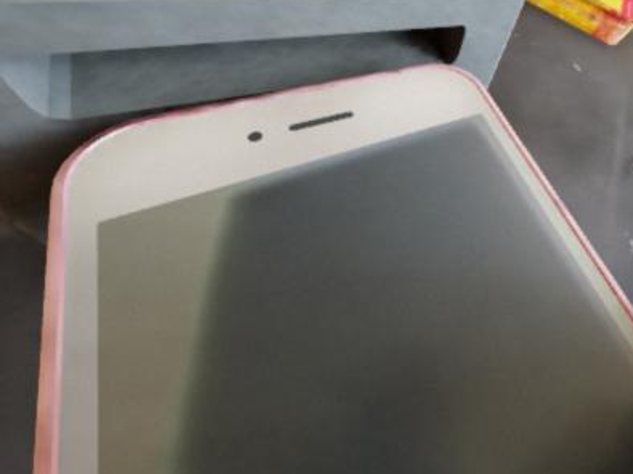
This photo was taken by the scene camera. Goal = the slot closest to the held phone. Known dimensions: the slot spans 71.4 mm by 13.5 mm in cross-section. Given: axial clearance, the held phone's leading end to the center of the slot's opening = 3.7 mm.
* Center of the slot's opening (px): (302, 63)
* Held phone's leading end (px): (312, 100)
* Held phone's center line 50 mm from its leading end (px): (402, 343)
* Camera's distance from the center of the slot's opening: 8.3 cm
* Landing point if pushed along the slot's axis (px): (307, 87)
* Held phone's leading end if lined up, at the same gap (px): (307, 76)

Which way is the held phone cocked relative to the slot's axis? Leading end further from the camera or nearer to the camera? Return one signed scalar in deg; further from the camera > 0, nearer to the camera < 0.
1

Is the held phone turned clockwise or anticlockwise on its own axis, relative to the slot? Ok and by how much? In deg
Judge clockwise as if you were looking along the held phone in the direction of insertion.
Anticlockwise, 4 degrees

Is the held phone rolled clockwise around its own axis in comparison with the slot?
No

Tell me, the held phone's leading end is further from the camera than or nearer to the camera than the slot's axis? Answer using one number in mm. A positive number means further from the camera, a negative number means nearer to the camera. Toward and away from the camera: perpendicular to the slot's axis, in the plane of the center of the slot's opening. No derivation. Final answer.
6.9

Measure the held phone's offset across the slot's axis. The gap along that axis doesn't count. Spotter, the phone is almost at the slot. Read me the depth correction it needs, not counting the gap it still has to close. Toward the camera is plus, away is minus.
+6.9 mm
